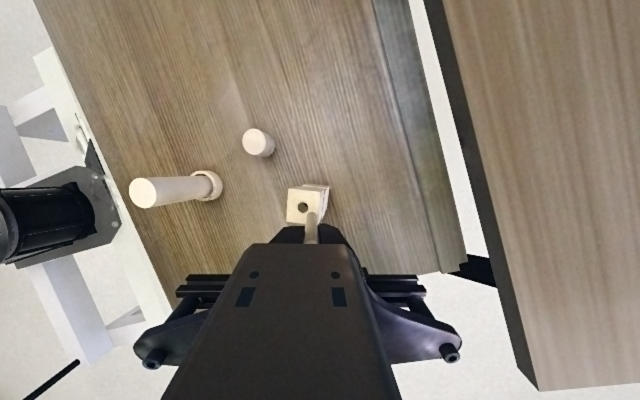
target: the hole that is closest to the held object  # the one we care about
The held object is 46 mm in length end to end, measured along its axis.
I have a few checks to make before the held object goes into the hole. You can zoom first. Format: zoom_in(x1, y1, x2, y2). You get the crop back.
zoom_in(260, 170, 360, 270)
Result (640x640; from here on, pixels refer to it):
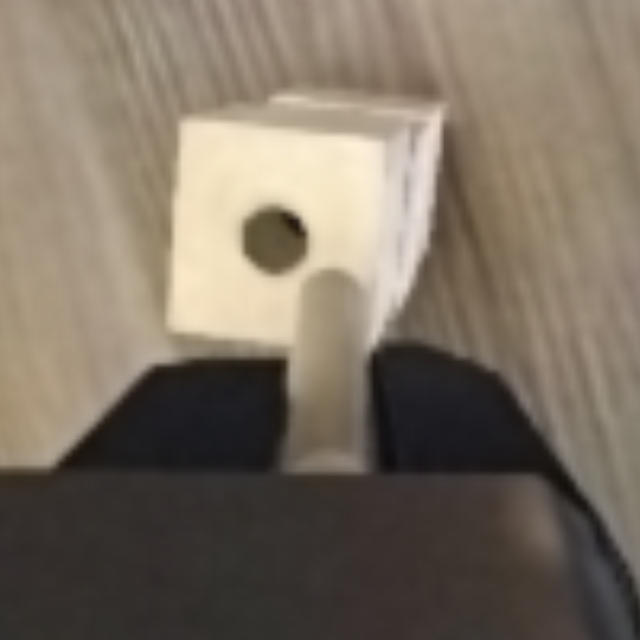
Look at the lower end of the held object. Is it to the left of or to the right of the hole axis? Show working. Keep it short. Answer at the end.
Leading end at [330, 297], hole at [274, 240]
Gap along the axis ≈ 12.1 mm
Pushed straight in, it lands at [345, 276]
Its miss has a component of 70.5 px to the right
Scale that way ≈ 7.19 px/mm
Offset = 70.5 / 7.19 = 9.8 mm
Answer: Right
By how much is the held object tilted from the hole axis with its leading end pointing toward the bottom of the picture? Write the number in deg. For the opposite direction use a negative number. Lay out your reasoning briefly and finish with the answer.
Leading end at [330, 297]
30 mm back along its center line: [328, 408]
If it were straight, that would be at [283, 367]
The difference has a component of 41.1 px toward the bottom of the picture
At about 9.38 px/mm, that's 41.1 / 9.38 = 4.4 mm
Its back end leans asin(4.4 / 30) = 8° that way, so its leading end points toward the top of the picture
Answer: -8
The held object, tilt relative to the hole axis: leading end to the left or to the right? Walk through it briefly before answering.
Leading end at [330, 297]
30 mm back along its center line: [328, 408]
If it were straight, that would be at [283, 367]
The difference has a component of 43.3 px to the right
At about 9.6 px/mm, that's 43.3 / 9.6 = 4.5 mm
Its back end leans asin(4.5 / 30) = 9° that way, so its leading end points to the left
Answer: Left
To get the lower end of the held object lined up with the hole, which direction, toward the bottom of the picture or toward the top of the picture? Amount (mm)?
Up, 4.8 mm
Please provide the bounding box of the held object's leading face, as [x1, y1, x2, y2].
[297, 266, 364, 329]
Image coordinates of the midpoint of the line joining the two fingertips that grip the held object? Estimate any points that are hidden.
[327, 447]
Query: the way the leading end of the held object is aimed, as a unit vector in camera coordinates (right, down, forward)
[-0.03, -0.29, 0.96]
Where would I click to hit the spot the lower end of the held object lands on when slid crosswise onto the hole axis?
[254, 258]
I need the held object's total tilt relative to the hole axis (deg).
12°
